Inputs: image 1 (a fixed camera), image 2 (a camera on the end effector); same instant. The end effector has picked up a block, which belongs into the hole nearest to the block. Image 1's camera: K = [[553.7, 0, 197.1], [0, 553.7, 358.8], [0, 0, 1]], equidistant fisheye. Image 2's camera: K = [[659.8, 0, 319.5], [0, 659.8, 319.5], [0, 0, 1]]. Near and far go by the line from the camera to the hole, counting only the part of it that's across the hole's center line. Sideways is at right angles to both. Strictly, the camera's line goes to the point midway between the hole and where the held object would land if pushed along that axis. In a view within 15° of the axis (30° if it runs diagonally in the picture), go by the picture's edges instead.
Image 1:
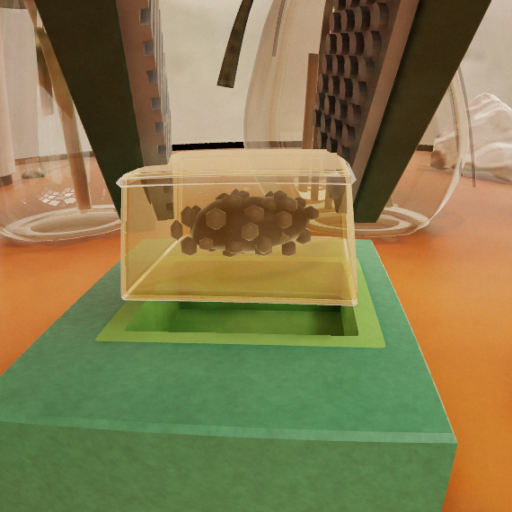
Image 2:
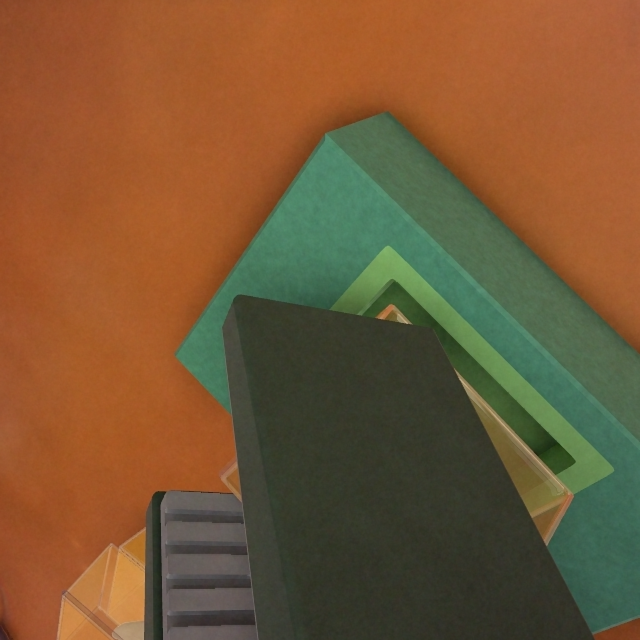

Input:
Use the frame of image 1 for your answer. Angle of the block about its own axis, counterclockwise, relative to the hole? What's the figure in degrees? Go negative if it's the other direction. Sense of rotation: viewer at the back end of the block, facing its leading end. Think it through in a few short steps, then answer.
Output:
Across its leading end, its midline runs from (154, 264) to (351, 268)
Matched to the hole, that would run from (153, 265) to (351, 267)
So it's rolled about 2° clockwise
Final answer: -2

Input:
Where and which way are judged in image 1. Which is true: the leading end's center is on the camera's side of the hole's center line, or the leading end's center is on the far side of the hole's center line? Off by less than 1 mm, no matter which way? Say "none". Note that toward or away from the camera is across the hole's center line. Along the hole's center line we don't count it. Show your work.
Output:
Image 1: leading end at (251, 265), hole at (250, 290)
Image 2: leading end at (407, 450), hole at (410, 426)
Let g be the gap along the axis, d the offset away from image 1's camera, and s the offset to the right in image 1
s ≈ 0.2 mm
In image 1 it looks 3.7 mm out along the axis: 0.94 g + 0.33 d = 3.7
In image 2 it looks 1.5 mm across the axis (right is positive): -1.0 d + 0.09 s = 1.5
Solving: g = 4.5 mm, d = -1.5 mm
Final answer: Camera's side

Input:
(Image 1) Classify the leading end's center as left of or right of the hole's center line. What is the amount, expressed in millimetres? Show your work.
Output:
Leading end at (251, 265), hole at (250, 290)
Gap along the axis ≈ 4.4 mm
Pushed straight in, it lands at (251, 293)
Its miss has a component of 1.4 px right
Scale that way ≈ 6.64 px/mm
Offset = 1.4 / 6.64 = 0.2 mm
Final answer: Right, 0.2 mm

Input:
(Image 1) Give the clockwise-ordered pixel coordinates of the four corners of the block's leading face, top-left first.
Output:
(179, 239), (346, 241), (358, 307), (119, 301)

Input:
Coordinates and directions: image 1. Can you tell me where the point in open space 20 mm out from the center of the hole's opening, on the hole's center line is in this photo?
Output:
(246, 158)

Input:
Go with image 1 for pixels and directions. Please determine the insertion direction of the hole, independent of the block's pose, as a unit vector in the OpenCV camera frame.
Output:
[0.06, 0.90, 0.44]

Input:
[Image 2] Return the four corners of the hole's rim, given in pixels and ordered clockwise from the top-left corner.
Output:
(392, 276), (577, 462), (426, 551), (278, 397)

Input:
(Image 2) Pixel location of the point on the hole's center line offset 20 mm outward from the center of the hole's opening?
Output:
(343, 515)

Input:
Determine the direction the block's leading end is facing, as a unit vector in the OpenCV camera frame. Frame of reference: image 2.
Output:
[0.49, -0.39, 0.77]

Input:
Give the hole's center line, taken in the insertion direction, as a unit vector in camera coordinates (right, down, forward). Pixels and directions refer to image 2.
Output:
[0.50, -0.39, 0.77]

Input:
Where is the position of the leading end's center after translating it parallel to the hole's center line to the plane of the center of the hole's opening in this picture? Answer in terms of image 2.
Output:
(420, 432)

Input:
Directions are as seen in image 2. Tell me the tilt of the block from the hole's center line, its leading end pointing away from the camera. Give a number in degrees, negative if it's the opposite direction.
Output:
0
